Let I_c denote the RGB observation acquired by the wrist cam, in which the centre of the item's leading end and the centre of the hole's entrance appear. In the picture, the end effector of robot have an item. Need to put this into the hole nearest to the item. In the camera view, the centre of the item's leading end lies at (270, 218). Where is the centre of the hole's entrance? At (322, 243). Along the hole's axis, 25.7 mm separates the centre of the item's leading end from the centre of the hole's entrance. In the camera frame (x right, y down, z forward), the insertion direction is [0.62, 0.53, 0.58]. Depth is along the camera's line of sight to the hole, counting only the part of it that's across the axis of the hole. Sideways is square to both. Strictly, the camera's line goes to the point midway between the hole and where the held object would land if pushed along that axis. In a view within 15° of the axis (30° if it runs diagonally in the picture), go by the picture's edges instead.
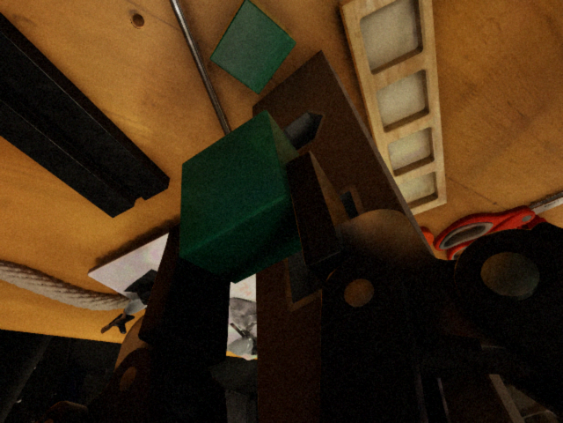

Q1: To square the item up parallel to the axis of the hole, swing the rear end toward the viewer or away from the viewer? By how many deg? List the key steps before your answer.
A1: If it were straight, the item would be seen about 55° from end-on
It's seen about 43° from end-on
Its rear end leans 55 - 43 = 12° toward the viewer, so its leading end points away from the viewer
Answer: away, 12°
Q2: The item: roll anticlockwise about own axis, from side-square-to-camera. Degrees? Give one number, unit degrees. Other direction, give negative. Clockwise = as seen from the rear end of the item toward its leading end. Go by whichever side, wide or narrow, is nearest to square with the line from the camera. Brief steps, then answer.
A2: Across its leading end, its midline runs from (230, 237) to (314, 196)
Square to the camera, that would run from (238, 256) to (302, 180)
So it's rolled about 31° clockwise
Answer: -31
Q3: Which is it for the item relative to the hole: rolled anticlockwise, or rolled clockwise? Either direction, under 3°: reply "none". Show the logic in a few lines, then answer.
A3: Across its leading end, its midline runs from (230, 237) to (314, 196)
Matched to the hole, that would run from (230, 237) to (314, 196)
So it's rolled about 0°
Answer: none
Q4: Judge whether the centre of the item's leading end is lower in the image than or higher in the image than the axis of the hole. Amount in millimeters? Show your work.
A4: Leading end at (270, 218), hole at (322, 243)
Gap along the axis ≈ 25.7 mm
Pushed straight in, it lands at (315, 254)
Its miss has a component of 12.6 px toward the bottom of the picture
Scale that way ≈ 2.71 px/mm
Offset = 12.6 / 2.71 = 4.6 mm
Answer: lower, 4.6 mm
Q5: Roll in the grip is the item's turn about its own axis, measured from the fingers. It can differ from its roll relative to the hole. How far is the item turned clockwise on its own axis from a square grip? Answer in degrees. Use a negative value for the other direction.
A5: 1
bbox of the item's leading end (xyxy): [227, 158, 329, 284]
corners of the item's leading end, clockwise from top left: (227, 198), (302, 158), (329, 244), (234, 284)
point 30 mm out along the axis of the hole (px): (270, 199)
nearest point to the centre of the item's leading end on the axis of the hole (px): (279, 206)
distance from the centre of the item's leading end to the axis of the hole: 4.7 mm
